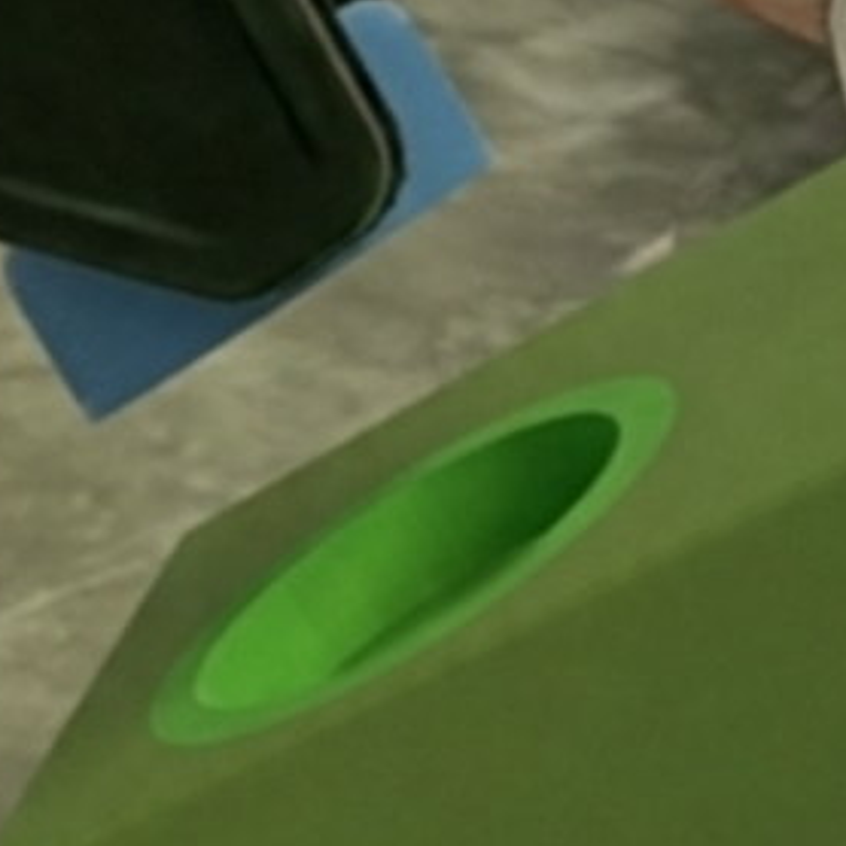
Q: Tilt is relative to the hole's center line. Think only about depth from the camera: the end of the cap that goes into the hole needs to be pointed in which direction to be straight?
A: Away from the camera
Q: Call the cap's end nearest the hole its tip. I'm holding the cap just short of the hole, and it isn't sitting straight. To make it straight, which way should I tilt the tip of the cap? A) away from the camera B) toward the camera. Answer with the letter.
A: A
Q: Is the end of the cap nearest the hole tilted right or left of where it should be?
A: left
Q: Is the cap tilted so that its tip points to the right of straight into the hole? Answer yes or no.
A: no
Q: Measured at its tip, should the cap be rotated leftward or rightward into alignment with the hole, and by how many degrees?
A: Rightward, 1.7°
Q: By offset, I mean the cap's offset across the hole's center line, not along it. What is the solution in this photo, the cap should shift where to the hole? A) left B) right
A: A
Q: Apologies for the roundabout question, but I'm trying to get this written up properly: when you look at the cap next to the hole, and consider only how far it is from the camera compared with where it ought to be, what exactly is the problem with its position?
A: It's too far from the camera
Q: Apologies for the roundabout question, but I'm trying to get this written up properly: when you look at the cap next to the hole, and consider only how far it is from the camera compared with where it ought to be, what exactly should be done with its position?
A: Move it closer to the camera
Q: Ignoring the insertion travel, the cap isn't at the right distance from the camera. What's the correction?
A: Bring it closer to the camera.
